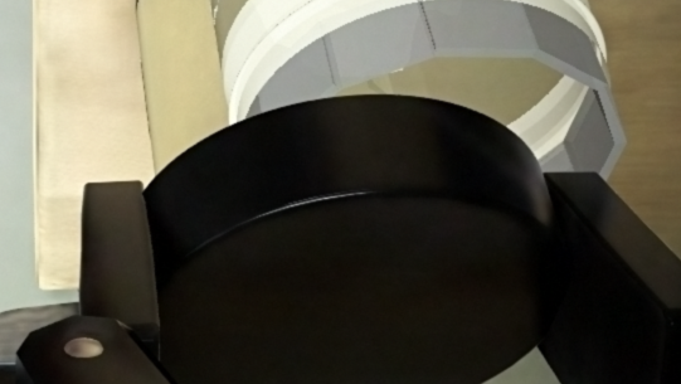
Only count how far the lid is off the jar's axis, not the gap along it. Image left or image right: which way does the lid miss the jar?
Image left
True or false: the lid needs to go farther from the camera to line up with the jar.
False
